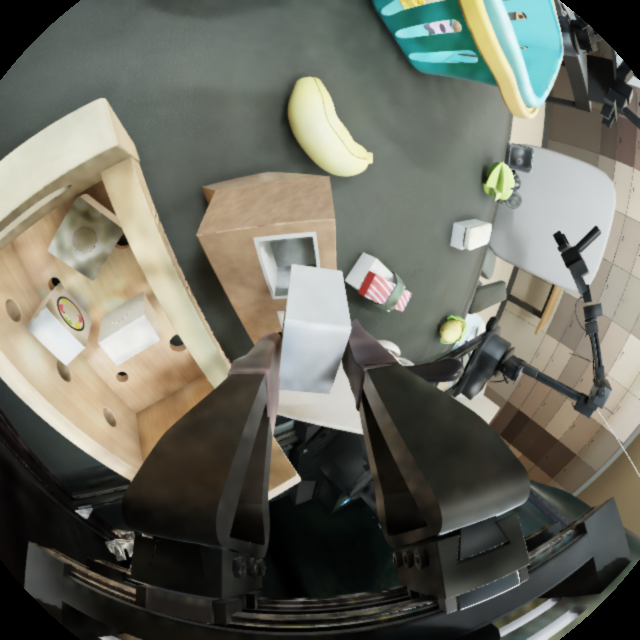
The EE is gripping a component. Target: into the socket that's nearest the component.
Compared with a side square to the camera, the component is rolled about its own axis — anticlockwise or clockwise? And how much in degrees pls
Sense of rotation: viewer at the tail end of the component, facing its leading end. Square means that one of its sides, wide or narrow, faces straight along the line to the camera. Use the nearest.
Clockwise, 8°
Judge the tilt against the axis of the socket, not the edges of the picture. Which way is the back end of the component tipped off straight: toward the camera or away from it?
The back end is tipped toward the camera.
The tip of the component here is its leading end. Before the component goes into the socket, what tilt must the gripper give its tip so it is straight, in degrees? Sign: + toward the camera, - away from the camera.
+17°
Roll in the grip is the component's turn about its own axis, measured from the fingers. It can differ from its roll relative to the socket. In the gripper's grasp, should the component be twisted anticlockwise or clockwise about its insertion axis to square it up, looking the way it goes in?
Anticlockwise
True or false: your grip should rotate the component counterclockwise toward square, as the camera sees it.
True
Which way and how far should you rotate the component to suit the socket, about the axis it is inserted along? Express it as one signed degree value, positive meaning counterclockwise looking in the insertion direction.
+14°
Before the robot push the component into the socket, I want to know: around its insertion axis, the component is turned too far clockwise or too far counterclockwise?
Too far clockwise
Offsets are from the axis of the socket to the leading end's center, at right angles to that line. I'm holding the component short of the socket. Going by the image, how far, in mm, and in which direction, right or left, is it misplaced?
9.1 mm, right
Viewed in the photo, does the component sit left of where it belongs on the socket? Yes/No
No
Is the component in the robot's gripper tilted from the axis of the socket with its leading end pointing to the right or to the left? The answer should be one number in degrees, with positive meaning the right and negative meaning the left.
2
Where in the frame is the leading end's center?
(310, 301)
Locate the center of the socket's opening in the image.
(291, 269)
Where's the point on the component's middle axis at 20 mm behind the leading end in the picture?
(310, 331)
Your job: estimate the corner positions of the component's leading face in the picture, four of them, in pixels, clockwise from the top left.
(291, 262), (342, 269), (325, 333), (283, 328)
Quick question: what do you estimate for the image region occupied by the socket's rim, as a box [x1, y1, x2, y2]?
[257, 236, 319, 296]
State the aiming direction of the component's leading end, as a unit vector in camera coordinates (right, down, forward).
[-0.02, -0.65, 0.76]
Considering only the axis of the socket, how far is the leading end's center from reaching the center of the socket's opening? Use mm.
19.4 mm
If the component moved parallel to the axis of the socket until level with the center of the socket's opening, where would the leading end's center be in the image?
(309, 269)
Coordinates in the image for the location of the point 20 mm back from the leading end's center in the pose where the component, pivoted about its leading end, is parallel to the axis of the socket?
(311, 340)
